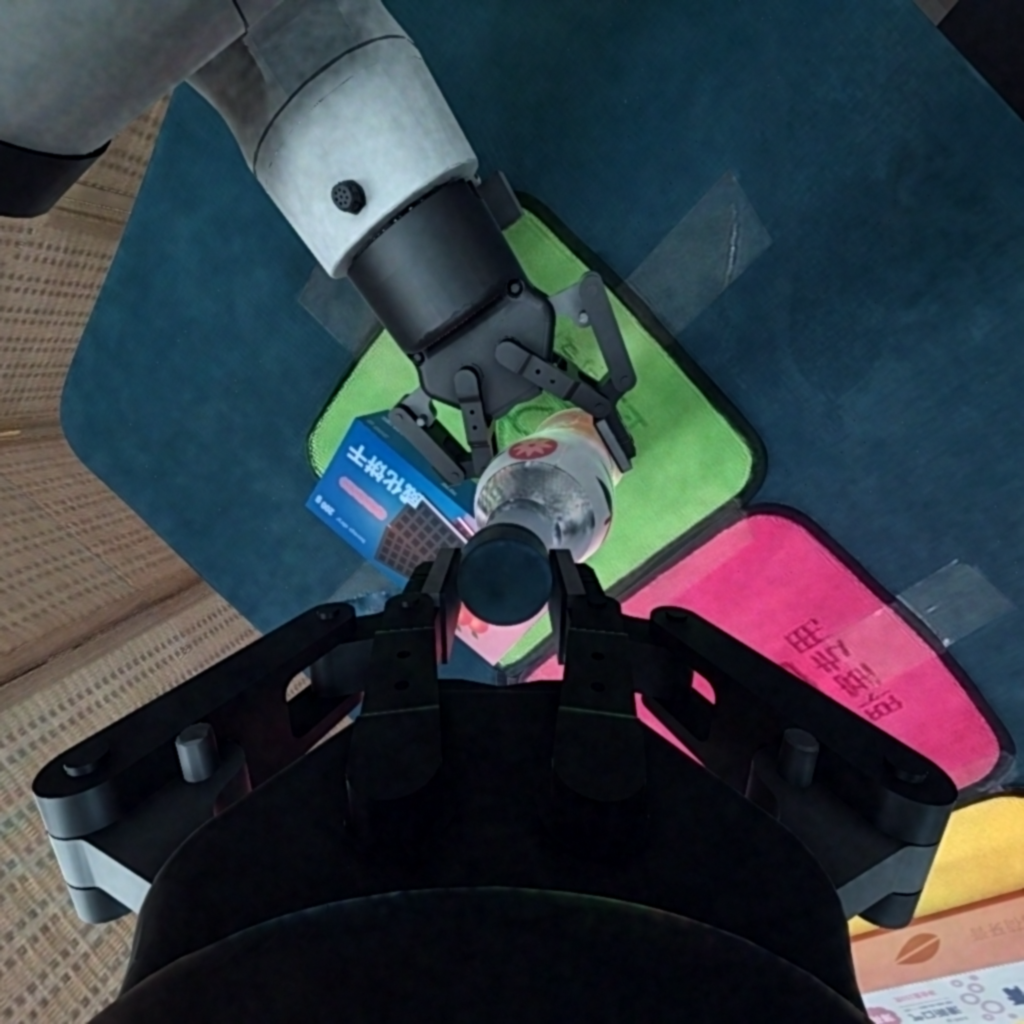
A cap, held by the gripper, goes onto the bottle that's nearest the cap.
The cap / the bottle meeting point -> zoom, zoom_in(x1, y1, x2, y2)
zoom_in(410, 460, 580, 630)
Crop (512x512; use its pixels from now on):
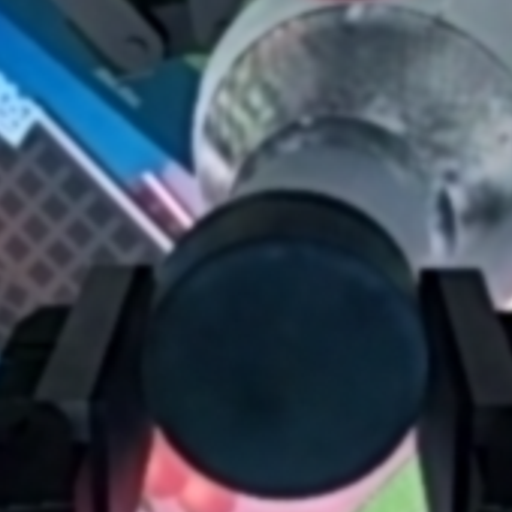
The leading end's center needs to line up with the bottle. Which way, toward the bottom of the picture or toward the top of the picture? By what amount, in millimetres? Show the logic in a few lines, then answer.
Leading end at x=286, y=315, bottle at x=299, y=288
Gap along the axis ≈ 4.9 mm
Pushed straight on, it lands at x=297, y=299
Its miss has a component of 11.6 px toward the bottom of the picture
Scale that way ≈ 7.6 px/mm
Offset = 11.6 / 7.6 = 1.5 mm
=> 1.5 mm up
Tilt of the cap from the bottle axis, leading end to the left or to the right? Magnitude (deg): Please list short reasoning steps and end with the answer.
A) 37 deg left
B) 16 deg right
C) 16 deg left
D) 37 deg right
Leading end at x=286, y=315
10 mm back along its center line: x=285, y=349
If it were straight, that would be at x=261, y=351
The difference has a component of 23.2 px to the right
At about 8.67 px/mm, that's 23.2 / 8.67 = 2.7 mm
Its back end leans asin(2.7 / 10) = 16° that way, so its leading end points to the left
=> C
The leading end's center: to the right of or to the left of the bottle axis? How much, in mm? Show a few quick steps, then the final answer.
Leading end at x=286, y=315, bottle at x=299, y=288
Gap along the axis ≈ 4.9 mm
Pushed straight on, it lands at x=297, y=299
Its miss has a component of 1.8 px to the left
Scale that way ≈ 8.0 px/mm
Offset = 1.8 / 8.0 = 0.2 mm
=> 0.2 mm left
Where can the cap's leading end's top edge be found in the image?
x=285, y=186
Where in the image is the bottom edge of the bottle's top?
x=299, y=388
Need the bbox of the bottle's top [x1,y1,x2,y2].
[195, 182, 408, 389]
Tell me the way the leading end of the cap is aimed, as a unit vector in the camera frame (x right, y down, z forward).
[0.00, -0.26, 0.97]
